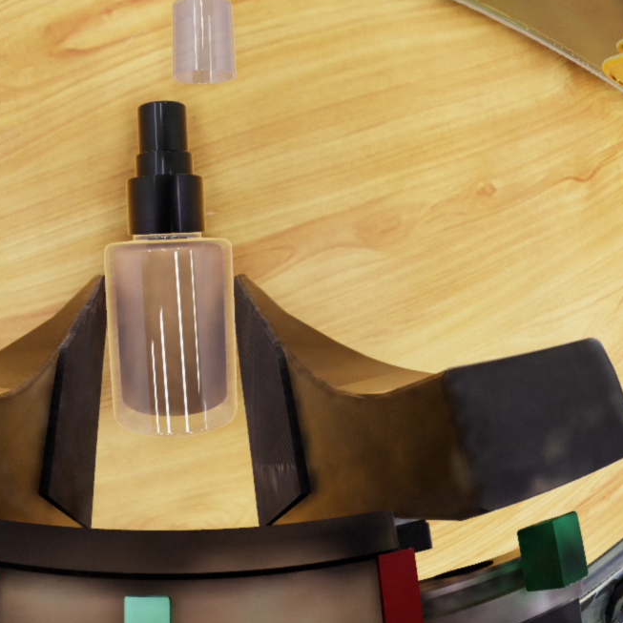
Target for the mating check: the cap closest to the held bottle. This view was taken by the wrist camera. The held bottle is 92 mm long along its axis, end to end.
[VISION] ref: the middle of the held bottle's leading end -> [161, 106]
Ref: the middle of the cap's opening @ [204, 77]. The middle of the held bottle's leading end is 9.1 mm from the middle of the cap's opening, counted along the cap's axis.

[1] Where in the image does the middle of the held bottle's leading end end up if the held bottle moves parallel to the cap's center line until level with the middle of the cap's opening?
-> [161, 76]
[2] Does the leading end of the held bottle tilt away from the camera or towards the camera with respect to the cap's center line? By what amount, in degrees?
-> 5 degrees away
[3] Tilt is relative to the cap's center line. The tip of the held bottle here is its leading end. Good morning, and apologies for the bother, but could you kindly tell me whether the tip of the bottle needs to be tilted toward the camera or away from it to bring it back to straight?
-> Toward
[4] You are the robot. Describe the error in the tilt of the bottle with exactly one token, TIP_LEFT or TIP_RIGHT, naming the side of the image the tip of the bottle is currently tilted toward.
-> TIP_LEFT
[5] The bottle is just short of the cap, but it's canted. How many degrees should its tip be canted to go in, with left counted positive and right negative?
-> -2°
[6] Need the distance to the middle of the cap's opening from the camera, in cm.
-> 15.1 cm
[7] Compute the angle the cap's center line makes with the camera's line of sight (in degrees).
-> 76
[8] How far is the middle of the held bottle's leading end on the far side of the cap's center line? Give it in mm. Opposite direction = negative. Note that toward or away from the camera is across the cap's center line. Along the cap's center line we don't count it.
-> -1.9
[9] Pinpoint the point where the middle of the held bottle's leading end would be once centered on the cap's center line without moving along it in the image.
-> [204, 106]
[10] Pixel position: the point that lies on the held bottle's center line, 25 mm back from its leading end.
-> [165, 190]
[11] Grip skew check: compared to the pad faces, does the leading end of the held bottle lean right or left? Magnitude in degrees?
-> 1 degree left
